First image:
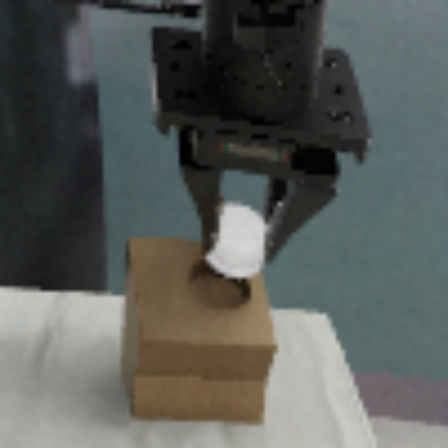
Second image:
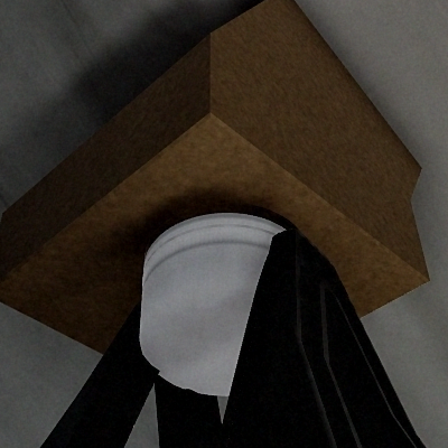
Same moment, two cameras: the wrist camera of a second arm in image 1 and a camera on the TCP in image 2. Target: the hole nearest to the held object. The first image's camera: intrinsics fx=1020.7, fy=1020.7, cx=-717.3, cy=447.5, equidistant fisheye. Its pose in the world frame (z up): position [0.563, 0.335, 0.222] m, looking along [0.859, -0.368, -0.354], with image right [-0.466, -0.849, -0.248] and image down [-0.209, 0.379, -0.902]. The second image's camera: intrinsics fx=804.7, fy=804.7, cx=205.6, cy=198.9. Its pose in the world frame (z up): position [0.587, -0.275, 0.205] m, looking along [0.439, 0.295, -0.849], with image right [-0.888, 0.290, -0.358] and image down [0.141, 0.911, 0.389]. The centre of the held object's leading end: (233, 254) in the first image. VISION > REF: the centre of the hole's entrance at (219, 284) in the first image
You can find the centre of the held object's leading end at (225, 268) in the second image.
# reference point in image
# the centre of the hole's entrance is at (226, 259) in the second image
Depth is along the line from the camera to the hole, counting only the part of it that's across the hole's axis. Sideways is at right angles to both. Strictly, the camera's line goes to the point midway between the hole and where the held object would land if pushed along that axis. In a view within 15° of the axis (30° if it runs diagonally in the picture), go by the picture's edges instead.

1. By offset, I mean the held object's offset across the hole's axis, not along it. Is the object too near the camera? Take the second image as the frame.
Yes
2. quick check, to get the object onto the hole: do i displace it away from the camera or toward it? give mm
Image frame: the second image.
away from the camera, 11.7 mm
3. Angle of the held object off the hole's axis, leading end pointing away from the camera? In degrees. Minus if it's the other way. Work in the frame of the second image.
0
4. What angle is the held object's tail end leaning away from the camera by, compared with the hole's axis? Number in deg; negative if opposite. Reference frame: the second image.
0
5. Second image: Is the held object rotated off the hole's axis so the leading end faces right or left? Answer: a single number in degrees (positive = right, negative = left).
0
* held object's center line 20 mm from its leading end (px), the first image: (238, 224)
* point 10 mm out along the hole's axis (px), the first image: (221, 269)
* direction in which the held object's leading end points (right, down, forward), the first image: [0.49, 0.58, 0.65]
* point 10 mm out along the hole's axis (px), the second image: (227, 296)
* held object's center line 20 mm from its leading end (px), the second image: (227, 353)
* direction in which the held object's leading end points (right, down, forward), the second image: [0.00, -0.71, 0.70]
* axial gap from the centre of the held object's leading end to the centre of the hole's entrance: 12.2 mm
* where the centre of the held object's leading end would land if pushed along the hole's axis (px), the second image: (224, 223)
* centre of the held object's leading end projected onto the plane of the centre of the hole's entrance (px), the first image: (230, 272)
